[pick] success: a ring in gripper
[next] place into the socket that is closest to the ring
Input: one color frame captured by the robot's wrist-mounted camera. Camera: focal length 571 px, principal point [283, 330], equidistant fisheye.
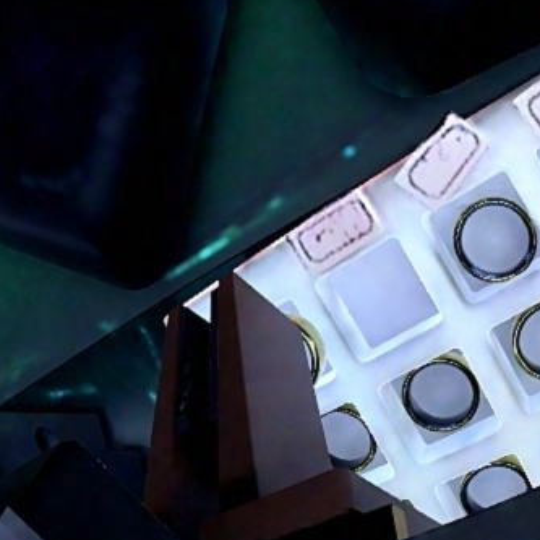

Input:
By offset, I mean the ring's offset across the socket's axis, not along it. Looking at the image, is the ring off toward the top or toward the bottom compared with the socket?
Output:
It's off toward the top of the image.
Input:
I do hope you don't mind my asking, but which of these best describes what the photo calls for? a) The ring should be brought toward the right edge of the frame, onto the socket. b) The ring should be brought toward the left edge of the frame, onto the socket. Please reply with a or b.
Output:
b
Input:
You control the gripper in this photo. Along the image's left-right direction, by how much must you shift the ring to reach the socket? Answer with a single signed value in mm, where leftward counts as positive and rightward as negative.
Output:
+7.9 mm
